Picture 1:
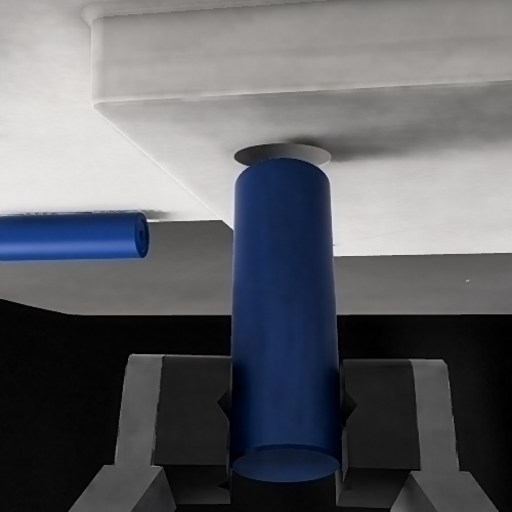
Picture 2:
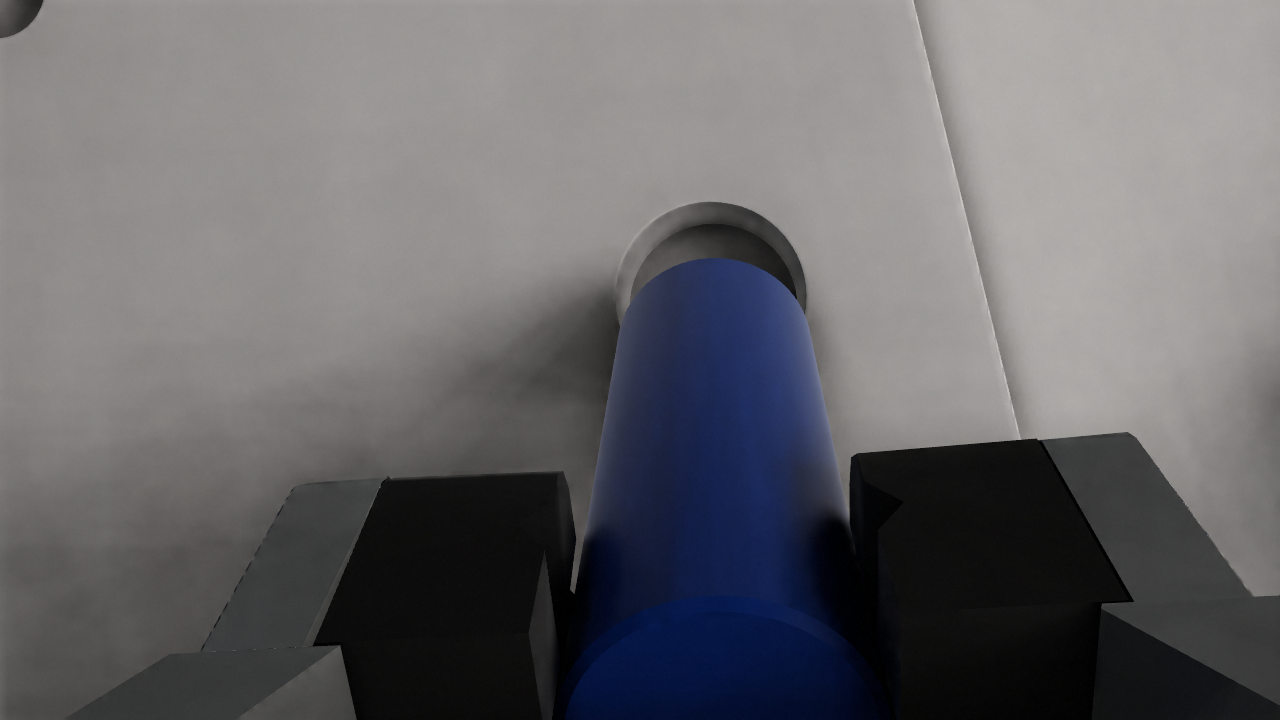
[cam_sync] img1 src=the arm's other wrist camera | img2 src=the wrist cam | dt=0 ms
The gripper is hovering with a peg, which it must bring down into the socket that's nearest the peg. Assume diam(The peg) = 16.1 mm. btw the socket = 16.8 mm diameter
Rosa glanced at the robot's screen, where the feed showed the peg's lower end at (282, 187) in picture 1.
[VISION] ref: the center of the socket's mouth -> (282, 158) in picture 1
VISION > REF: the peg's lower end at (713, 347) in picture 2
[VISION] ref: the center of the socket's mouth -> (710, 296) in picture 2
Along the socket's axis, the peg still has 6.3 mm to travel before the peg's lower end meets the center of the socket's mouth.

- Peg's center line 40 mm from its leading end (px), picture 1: (285, 406)
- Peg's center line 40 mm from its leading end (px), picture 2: (719, 631)
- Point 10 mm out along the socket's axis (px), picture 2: (707, 286)
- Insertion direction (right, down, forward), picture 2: [0.08, 0.03, 1.00]
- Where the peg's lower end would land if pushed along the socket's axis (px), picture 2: (715, 350)
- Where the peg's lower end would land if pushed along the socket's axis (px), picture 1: (282, 150)
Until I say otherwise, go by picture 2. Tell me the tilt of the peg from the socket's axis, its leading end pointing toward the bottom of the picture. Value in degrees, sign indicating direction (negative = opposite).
-24.8
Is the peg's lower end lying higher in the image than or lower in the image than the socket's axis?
Lower
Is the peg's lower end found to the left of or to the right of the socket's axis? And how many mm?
0 mm
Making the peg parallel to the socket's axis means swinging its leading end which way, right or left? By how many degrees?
Right, 1.2 degrees
